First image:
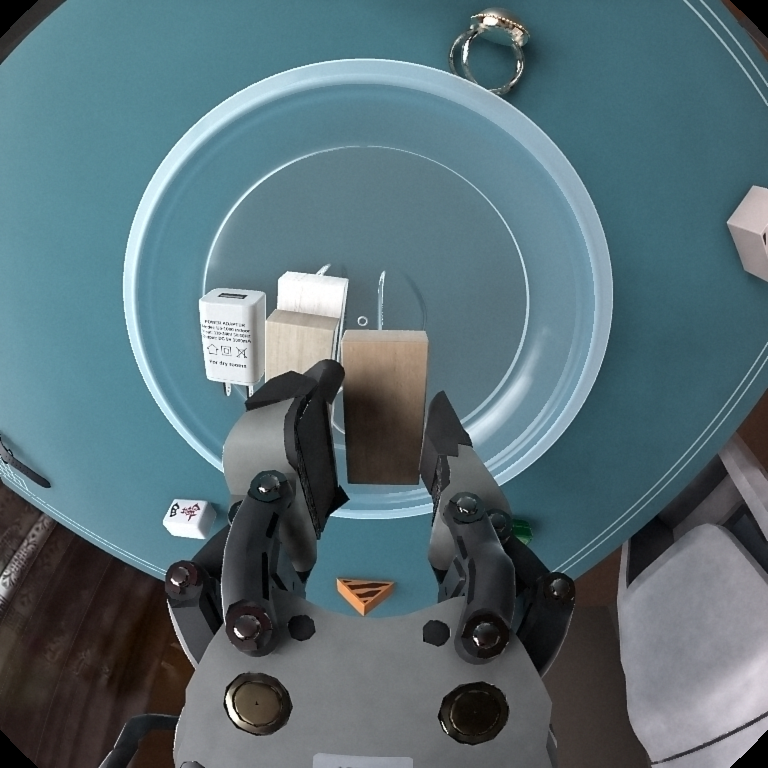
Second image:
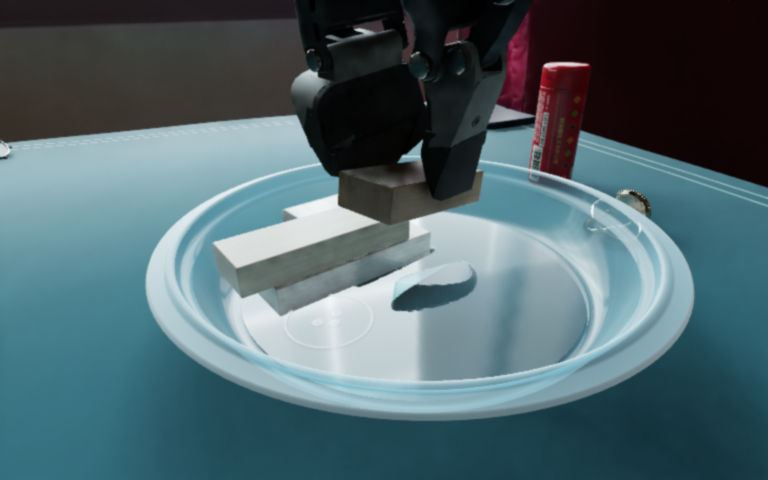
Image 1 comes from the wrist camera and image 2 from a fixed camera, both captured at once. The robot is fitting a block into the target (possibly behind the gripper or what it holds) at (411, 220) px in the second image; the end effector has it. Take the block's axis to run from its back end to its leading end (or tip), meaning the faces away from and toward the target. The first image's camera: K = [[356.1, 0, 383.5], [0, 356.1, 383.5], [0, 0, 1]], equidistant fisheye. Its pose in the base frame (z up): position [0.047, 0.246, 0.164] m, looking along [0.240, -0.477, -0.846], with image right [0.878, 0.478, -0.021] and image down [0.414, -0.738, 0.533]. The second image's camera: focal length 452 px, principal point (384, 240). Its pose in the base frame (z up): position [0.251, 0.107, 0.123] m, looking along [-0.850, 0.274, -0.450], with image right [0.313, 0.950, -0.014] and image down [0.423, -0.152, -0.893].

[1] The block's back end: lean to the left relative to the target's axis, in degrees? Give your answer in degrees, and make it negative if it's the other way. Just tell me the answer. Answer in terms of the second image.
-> -5.2

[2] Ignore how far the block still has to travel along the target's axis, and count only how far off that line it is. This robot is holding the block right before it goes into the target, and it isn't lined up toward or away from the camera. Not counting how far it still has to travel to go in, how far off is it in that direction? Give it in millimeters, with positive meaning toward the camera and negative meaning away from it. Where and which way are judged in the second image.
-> +18.7 mm

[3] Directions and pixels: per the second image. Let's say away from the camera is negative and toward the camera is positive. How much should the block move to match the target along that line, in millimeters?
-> -18.7 mm

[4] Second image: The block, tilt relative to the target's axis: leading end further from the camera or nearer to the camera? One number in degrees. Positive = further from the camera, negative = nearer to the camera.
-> -6.0

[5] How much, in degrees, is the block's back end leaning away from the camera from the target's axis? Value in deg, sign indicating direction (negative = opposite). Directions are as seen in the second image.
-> 6.0
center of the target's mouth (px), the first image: (355, 352)
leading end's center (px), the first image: (384, 403)
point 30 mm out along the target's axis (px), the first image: (347, 392)
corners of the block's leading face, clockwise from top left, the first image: (345, 329), (425, 330), (417, 464), (350, 463)
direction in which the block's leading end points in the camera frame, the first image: [0.02, -0.41, 0.91]
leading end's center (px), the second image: (412, 203)
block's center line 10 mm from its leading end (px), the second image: (414, 180)
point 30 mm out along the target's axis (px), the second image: (412, 159)
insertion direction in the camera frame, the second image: [0.01, 0.89, 0.45]
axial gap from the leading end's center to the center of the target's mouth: 16.0 mm
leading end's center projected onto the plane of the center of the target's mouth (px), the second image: (411, 237)
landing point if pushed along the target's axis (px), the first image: (385, 381)

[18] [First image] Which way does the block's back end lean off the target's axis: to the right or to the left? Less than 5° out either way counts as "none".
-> none
